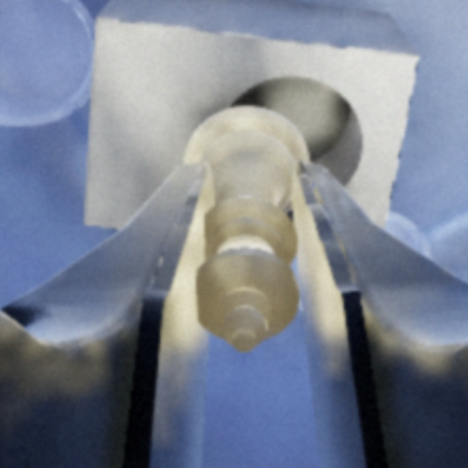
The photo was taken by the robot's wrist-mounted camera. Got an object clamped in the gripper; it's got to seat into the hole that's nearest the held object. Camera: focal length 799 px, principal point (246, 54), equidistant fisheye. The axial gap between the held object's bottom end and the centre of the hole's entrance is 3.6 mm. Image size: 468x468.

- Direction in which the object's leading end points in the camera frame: [0.01, -0.29, 0.96]

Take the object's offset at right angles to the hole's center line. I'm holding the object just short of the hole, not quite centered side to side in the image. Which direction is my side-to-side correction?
Rightward.

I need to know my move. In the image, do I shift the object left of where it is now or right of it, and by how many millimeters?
Right of it, 9 mm
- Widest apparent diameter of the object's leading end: 124 px
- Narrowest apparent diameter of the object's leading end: 112 px
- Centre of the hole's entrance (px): (290, 146)
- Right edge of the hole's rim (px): (362, 142)
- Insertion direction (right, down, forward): [0.01, -0.27, 0.96]

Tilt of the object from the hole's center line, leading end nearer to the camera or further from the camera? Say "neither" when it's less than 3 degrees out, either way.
neither
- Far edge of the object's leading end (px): (249, 217)
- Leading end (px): (247, 163)

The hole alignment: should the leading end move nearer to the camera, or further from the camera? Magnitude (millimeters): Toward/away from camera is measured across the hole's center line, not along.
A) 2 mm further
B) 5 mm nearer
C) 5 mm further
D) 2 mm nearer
D

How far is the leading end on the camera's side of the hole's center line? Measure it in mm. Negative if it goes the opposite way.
-2
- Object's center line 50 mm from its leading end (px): (244, 299)
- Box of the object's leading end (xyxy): [185, 105, 309, 217]

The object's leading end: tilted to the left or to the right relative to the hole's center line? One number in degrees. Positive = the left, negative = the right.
+0.1
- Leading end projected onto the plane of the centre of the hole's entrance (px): (247, 156)
